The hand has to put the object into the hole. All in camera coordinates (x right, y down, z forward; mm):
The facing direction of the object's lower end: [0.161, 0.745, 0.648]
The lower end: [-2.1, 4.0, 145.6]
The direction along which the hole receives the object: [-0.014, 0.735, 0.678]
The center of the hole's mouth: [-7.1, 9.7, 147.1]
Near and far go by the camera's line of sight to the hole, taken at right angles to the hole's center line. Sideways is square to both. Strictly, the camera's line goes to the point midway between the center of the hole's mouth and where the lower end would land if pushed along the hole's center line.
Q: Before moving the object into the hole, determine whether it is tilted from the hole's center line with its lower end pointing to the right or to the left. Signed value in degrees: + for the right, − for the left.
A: 10.0
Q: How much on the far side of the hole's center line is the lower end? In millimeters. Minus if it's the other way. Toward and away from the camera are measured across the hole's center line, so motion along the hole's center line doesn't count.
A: 3
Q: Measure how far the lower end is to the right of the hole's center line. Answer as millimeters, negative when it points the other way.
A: 5
